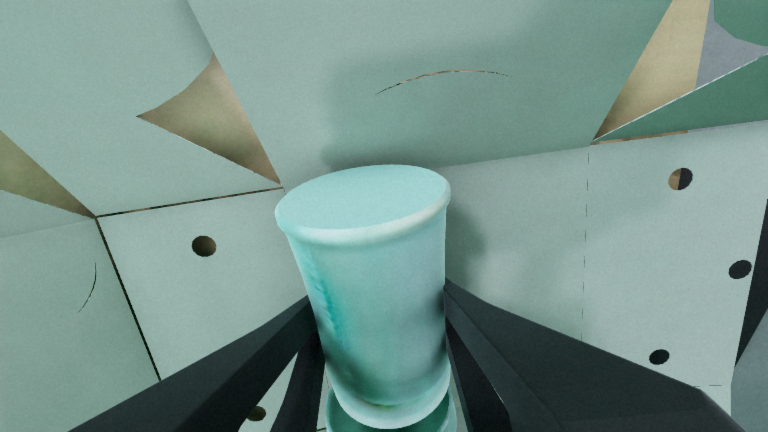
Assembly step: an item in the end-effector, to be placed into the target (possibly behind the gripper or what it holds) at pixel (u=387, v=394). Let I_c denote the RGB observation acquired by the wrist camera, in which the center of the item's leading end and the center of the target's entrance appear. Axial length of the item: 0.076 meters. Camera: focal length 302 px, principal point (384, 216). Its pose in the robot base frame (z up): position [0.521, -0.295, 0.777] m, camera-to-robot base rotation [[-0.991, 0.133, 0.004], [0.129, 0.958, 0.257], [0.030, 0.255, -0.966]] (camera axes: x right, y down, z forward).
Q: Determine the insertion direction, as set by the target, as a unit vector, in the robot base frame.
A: [0.00, 1.00, 0.00]
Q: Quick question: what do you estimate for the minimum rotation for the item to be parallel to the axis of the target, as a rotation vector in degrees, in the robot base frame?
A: [11, 0, 0]
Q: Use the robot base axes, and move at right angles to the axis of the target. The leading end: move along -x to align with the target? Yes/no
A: no
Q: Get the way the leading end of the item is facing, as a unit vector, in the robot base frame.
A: [0.00, 0.98, -0.18]
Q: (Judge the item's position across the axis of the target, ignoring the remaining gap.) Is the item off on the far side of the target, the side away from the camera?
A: Yes
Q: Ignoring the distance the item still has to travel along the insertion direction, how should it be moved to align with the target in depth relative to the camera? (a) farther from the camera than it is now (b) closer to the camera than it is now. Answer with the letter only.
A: b
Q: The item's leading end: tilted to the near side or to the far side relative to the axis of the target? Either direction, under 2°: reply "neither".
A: far side
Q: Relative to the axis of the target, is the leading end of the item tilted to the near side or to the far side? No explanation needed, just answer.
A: far side
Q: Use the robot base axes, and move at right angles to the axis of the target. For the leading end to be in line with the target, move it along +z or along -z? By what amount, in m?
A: 0.0032 m +z
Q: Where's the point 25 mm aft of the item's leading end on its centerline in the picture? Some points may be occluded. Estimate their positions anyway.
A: (383, 320)
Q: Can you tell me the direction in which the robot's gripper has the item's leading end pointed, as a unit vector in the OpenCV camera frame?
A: [0.12, 0.89, 0.43]
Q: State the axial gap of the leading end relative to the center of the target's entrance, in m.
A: 0.0103
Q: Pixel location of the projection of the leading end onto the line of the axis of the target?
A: (384, 373)
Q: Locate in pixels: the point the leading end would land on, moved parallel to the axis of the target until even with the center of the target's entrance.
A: (393, 387)
